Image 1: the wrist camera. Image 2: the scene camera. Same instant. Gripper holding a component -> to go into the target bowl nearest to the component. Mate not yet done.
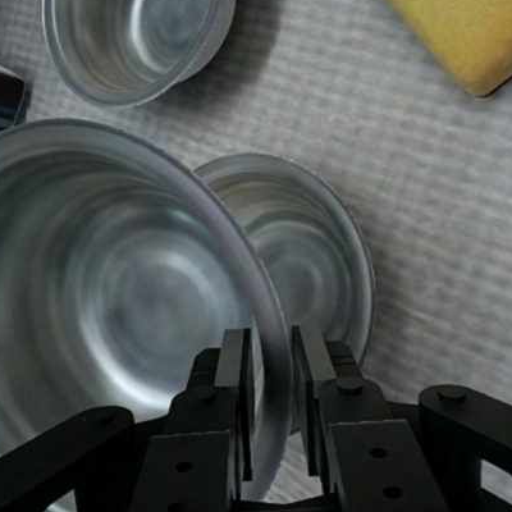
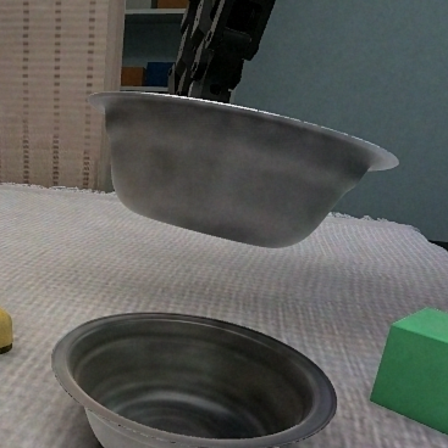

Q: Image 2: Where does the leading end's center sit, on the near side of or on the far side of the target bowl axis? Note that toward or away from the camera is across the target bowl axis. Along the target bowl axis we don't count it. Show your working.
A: Image 2: leading end at (201, 230), target bowl at (186, 365)
Image 1: leading end at (165, 310), target bowl at (240, 295)
Let g be the gap along the axis, d the offset away from image 2's camera, and s the offset to the right in image 2
s ≈ -1.9 mm
In image 2 it looks 63.6 mm out along the axis: 0.89 g + 0.45 d = 63.6
In image 1 it looks 27.1 mm out along the axis: 0.56 g - 0.76 d + 0.34 s = 27.1
Solving: g = 65.5 mm, d = 11.8 mm
=> far side

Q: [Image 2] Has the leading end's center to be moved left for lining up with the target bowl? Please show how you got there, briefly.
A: Leading end at (201, 230), target bowl at (186, 365)
Gap along the axis ≈ 65.5 mm
Pushed straight in, it lands at (183, 354)
Its miss has a component of 3.9 px left
Scale that way ≈ 2.06 px/mm
Offset = 3.9 / 2.06 = 1.9 mm
=> no

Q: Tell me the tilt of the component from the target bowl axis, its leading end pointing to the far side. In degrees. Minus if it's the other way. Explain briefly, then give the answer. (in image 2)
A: If it were straight, the component would be seen about 77° from end-on
It's seen about 88° from end-on
Its rear end leans 88 - 77 = 11° to the far side, so its leading end points to the near side
=> -11
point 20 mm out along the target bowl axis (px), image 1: (214, 297)
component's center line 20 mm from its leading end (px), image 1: (132, 327)
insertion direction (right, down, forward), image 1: [0.48, 0.01, 0.87]
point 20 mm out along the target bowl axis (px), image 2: (191, 328)
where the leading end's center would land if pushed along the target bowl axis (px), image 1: (261, 300)

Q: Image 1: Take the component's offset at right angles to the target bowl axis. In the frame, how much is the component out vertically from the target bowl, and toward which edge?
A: 3.2 mm, toward the bottom edge

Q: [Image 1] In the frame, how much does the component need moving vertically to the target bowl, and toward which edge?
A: 3.2 mm, toward the top edge

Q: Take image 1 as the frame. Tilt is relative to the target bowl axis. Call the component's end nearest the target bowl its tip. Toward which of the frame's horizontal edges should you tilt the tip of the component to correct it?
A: Toward the bottom edge

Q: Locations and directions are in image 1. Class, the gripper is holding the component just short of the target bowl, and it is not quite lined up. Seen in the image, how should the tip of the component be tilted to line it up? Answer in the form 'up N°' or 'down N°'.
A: down 13°
